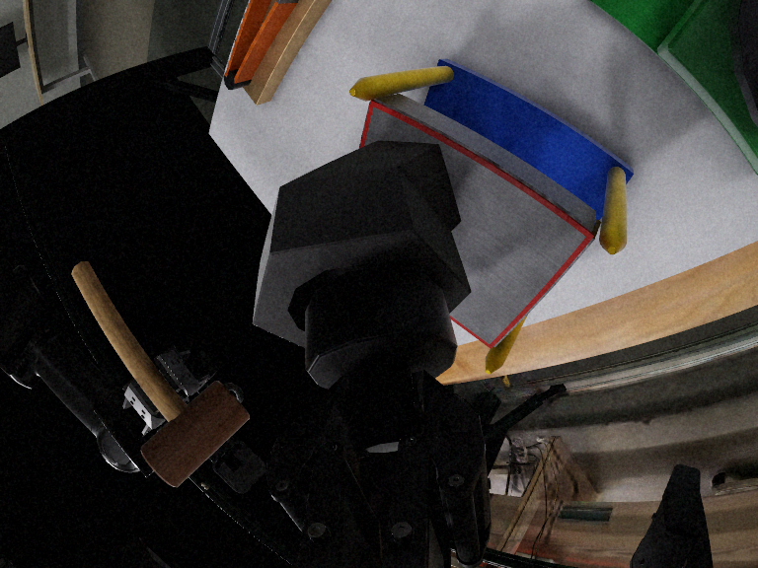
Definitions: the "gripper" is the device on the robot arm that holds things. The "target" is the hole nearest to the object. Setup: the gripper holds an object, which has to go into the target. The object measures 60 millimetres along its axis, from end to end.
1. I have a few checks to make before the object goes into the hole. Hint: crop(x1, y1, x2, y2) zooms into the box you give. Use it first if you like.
crop(190, 180, 550, 540)
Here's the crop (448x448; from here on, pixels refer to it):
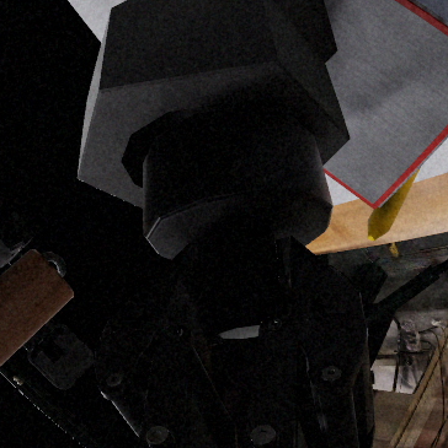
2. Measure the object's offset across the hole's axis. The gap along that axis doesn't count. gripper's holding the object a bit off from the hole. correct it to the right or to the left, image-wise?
to the left
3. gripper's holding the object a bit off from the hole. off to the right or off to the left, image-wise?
to the right
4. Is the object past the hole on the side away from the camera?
No
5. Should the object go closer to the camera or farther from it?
Farther
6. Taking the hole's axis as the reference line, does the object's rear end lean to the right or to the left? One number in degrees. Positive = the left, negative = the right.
-1
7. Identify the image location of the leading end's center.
(230, 158)
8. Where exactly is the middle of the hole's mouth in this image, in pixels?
(210, 161)
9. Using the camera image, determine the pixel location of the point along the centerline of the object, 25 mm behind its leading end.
(239, 223)
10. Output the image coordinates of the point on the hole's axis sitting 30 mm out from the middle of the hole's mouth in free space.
(217, 239)
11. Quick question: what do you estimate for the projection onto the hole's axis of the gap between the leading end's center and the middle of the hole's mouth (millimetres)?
2.2
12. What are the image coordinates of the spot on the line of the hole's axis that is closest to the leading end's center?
(210, 166)
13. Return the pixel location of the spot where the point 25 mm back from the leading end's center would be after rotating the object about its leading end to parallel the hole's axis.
(238, 223)
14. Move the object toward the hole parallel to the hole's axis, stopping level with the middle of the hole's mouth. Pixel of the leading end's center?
(229, 153)
